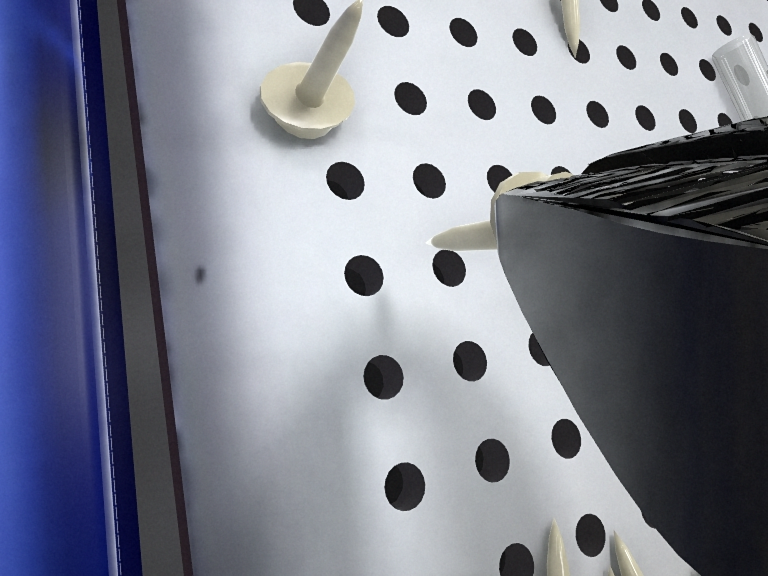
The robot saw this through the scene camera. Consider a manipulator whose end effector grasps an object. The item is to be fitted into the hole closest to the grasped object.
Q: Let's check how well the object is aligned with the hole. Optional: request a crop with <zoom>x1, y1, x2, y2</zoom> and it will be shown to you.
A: <zoom>290, 120, 520, 350</zoom>
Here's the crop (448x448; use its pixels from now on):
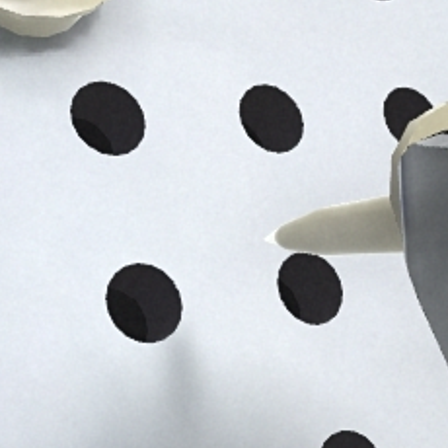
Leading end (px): [262, 239]
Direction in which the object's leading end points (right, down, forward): [-0.53, 0.00, 0.85]
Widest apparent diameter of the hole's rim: 84 px
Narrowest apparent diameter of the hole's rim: 72 px
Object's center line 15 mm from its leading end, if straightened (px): [336, 190]
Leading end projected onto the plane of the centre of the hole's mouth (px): [195, 284]
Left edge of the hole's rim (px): [105, 297]
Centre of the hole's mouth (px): [144, 302]
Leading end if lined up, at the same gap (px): [207, 259]
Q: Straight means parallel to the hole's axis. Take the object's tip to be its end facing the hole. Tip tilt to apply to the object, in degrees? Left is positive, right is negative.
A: -8°
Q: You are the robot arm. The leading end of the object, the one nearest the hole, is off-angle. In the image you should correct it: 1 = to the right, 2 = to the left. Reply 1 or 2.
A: 1
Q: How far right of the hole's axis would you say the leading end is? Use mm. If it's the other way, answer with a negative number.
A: +6.9
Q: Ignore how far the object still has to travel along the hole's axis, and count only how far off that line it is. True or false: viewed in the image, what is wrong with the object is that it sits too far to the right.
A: True
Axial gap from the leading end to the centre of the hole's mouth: 17.3 mm
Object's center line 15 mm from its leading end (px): [352, 228]
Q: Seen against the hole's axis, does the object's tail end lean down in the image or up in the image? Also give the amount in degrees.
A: 14° down
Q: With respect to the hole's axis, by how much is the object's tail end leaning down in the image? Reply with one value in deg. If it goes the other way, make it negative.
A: +14
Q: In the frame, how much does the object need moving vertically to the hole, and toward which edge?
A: 3.4 mm, toward the bottom edge
